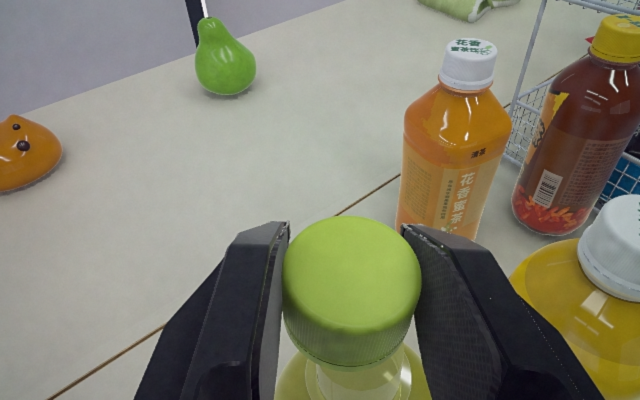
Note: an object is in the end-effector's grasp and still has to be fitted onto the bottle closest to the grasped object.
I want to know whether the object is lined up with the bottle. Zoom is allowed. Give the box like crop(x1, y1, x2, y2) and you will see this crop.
crop(190, 190, 400, 400)
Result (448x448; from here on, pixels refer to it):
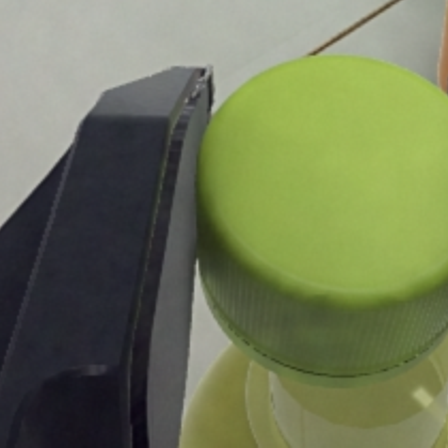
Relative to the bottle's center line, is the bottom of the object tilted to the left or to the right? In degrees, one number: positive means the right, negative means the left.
-5
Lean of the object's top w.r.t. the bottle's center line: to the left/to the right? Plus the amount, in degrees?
5° right
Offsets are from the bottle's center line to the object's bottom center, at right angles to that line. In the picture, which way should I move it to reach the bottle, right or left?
right
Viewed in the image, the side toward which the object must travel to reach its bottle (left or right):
Right
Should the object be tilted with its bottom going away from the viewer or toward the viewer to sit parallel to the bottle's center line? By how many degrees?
2° toward
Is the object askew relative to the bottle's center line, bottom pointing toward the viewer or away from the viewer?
away
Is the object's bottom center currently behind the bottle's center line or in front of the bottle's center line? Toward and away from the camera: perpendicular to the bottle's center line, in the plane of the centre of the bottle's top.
in front
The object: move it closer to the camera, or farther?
Farther
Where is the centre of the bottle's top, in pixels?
(360, 331)
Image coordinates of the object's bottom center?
(331, 255)
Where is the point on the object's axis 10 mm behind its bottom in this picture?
(339, 206)
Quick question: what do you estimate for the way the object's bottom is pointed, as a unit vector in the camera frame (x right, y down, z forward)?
[-0.03, 0.69, 0.72]
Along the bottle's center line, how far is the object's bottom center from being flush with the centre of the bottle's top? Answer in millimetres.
20.2 mm
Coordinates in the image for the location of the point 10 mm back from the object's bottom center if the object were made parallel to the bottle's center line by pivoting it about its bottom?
(330, 203)
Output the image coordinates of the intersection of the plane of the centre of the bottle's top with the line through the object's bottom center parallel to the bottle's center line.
(333, 343)
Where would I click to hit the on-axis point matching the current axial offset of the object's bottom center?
(363, 243)
